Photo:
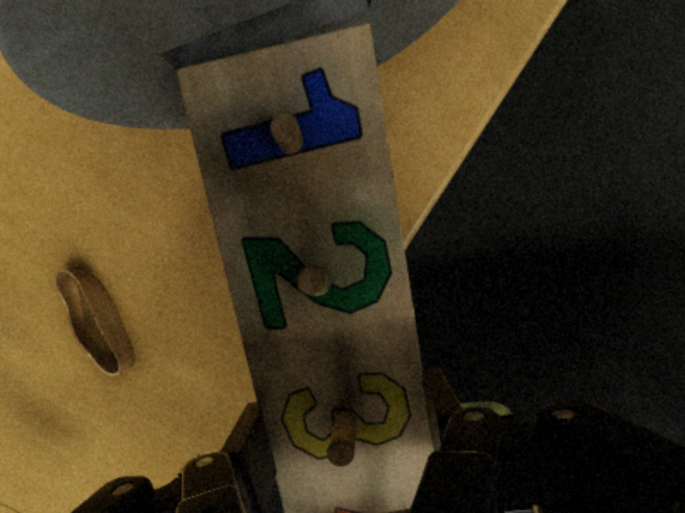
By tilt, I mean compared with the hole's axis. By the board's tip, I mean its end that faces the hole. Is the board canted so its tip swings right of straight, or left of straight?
Right
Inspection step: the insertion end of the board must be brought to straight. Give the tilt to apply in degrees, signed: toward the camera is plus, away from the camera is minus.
5°
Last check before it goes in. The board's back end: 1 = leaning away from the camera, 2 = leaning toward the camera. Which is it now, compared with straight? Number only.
2
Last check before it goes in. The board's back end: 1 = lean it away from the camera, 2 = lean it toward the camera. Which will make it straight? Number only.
1
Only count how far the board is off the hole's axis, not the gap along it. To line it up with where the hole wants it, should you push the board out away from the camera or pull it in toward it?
Pull in
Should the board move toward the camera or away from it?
toward
